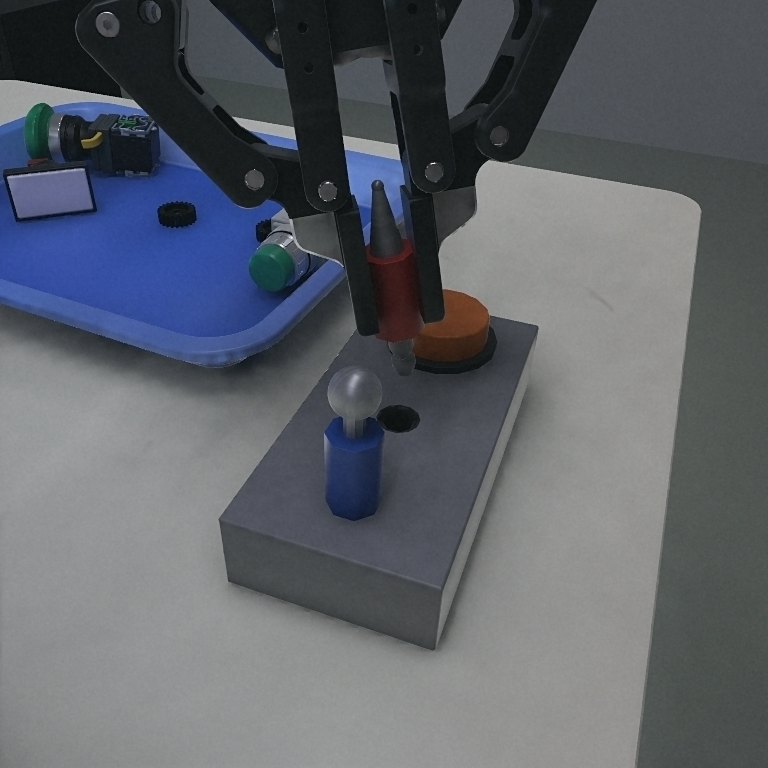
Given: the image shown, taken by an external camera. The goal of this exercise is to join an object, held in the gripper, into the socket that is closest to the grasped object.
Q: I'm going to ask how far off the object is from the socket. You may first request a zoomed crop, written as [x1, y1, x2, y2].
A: [290, 290, 490, 490]
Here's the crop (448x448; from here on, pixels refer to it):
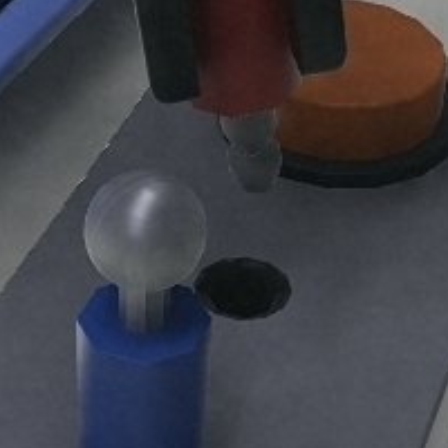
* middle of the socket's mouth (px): (242, 288)
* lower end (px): (258, 184)
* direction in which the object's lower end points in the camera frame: [0.14, 0.78, 0.61]
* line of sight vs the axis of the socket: 50°
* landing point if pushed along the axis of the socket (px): (252, 283)
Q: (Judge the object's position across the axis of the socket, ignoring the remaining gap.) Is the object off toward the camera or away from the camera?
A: away from the camera
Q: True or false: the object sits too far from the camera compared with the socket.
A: True
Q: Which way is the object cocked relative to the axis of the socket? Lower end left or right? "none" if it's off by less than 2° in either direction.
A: right
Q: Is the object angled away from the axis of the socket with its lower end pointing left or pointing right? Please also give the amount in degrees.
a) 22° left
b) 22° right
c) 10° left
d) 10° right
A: d
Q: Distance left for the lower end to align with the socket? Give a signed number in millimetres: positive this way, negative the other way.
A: 1
